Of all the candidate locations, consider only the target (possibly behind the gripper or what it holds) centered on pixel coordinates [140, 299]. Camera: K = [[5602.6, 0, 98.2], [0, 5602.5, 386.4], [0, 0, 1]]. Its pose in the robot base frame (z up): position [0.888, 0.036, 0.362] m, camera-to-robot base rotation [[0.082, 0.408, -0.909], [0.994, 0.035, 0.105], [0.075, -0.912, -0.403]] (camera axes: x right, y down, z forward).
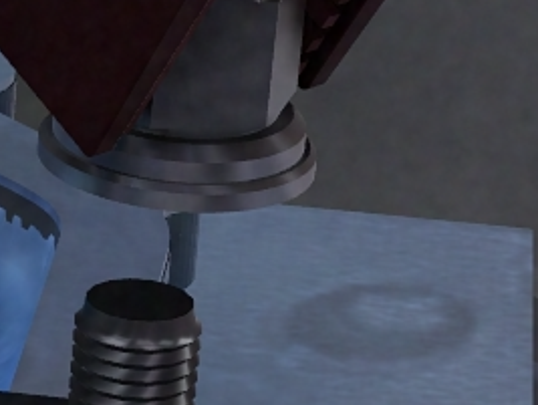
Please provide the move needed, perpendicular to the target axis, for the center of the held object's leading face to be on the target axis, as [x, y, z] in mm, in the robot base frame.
[4.9, -3.4, 0.0]
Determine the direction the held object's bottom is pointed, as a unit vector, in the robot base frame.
[0.01, -0.01, -1.00]
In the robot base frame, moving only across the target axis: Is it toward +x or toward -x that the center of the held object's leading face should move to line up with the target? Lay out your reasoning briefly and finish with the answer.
Move to the right ≈ -2.8 mm, along [0.12, 0.99, 0.00]
Move further from the camera ≈ -5.3 mm, along [-0.99, 0.12, 0.00]
x: -2.8 × 0.12 + -5.3 × -0.99 = 4.9 mm
=> +x
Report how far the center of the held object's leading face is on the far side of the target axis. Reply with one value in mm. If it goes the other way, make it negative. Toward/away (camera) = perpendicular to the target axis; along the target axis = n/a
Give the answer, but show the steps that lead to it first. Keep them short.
Bottom at (176, 160), target at (140, 299)
Gap along the axis ≈ 15.5 mm
Pushed straight on, it lands at (165, 284)
Its miss has a component of 17.6 px further from the camera
Scale that way ≈ 3.35 px/mm
Offset = 17.6 / 3.35 = 5.3 mm
=> 5.3
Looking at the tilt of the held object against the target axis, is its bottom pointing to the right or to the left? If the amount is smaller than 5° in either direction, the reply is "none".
none
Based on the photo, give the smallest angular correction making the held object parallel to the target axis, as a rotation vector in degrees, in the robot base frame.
[1, 0, 0]
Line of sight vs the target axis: 67°
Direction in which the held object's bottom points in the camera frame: [-0.08, 0.91, 0.40]
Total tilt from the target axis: 1°
